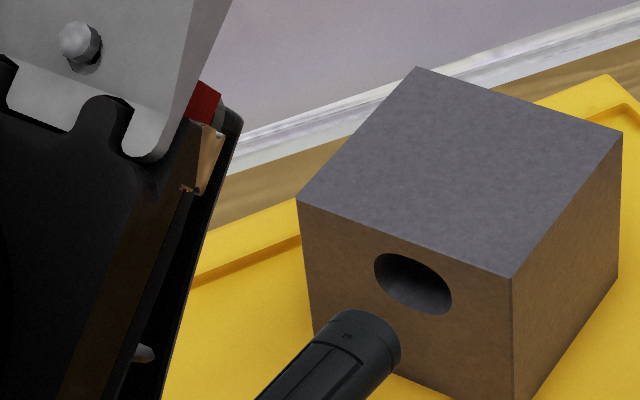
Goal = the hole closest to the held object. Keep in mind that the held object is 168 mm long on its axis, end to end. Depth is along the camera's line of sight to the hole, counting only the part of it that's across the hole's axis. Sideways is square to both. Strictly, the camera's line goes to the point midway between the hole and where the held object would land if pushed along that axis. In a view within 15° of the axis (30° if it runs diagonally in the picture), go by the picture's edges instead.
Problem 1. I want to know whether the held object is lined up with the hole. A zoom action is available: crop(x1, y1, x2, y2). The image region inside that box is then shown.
crop(290, 160, 530, 400)
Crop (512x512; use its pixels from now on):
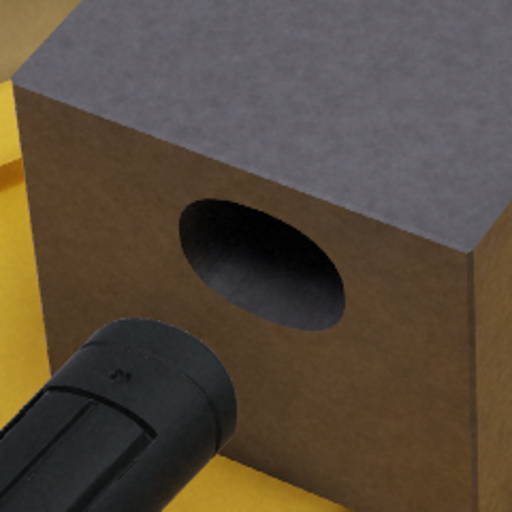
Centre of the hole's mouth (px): (261, 265)
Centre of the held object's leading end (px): (175, 373)
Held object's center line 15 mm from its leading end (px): (99, 451)
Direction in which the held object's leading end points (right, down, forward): [0.54, -0.48, 0.69]
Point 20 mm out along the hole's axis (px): (165, 382)
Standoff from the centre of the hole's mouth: 21.5 mm
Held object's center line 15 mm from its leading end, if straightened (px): (98, 466)
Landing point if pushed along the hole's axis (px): (278, 247)

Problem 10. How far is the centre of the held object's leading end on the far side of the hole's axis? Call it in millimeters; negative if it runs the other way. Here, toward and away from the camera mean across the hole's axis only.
-4.6

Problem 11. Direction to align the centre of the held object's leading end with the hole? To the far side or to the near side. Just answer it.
Far side

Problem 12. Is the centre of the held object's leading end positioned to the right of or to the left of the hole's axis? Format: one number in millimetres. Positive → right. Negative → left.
0.2

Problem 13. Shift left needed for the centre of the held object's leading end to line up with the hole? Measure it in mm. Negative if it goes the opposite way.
0.2

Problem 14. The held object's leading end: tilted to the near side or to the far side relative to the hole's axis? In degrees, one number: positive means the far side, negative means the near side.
8
